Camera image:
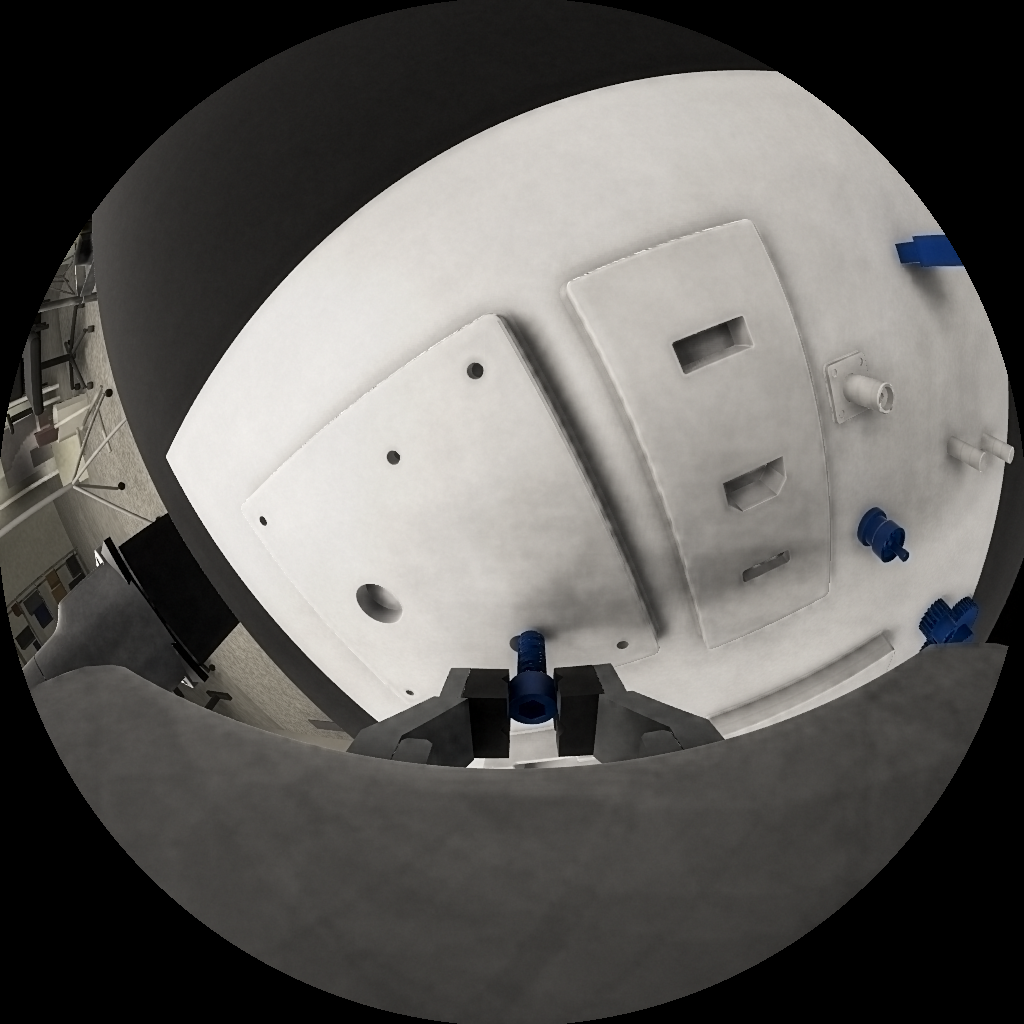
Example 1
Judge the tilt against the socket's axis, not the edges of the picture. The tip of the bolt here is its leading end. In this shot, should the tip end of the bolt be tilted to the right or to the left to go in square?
It should be tilted to the right.
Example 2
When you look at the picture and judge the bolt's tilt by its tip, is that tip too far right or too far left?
The tip is too far left.
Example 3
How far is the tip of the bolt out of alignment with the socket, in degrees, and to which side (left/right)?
5.1 degrees, left
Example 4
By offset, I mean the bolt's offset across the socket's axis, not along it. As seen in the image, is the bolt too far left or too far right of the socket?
Too far right
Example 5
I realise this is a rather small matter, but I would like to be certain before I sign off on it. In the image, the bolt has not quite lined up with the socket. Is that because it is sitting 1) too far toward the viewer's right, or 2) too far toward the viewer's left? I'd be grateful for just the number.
1
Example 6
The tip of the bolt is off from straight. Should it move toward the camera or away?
toward
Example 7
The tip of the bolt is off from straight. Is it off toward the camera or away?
away
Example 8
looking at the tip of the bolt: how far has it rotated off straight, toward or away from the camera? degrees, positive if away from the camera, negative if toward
+8.6°
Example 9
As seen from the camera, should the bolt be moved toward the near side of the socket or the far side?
far
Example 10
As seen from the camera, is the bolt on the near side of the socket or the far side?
near
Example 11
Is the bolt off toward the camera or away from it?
toward
